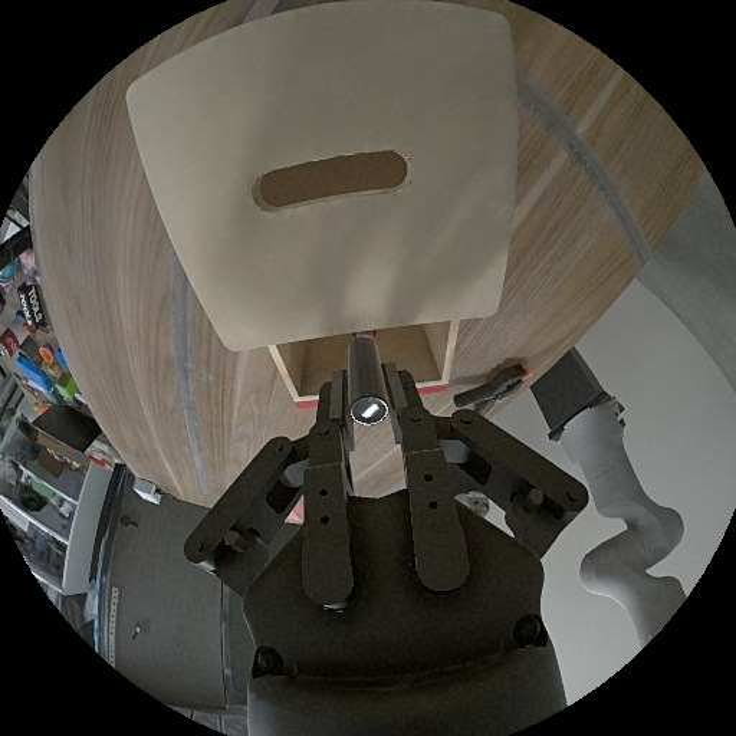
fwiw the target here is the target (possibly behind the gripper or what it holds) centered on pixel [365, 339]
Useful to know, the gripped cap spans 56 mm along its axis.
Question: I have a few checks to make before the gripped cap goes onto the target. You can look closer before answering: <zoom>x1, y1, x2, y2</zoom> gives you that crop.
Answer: <zoom>280, 280, 430, 430</zoom>
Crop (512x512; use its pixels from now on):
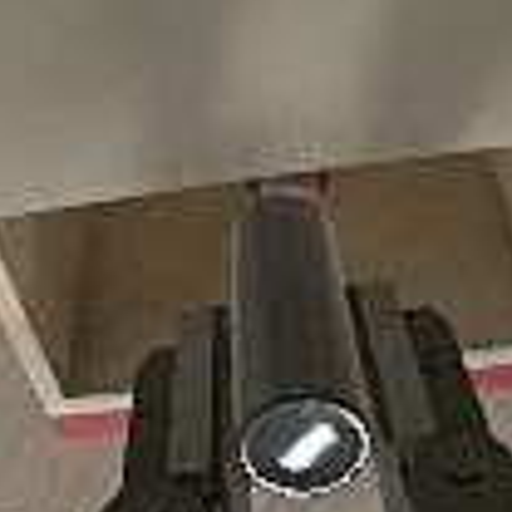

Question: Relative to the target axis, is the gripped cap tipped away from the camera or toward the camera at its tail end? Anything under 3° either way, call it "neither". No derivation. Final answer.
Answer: Toward

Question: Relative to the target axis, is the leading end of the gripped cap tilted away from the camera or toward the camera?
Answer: Away
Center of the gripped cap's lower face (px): (282, 239)
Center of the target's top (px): (290, 202)
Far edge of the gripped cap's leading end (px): (286, 282)
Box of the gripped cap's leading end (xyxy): [230, 193, 333, 282]
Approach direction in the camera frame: [-0.07, -0.72, 0.69]
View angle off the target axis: 40.5°
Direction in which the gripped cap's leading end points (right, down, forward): [-0.07, -0.54, 0.84]
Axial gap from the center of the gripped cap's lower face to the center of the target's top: 13 mm
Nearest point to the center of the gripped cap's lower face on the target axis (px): (294, 247)
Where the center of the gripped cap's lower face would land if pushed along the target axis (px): (278, 194)
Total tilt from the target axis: 13.5°
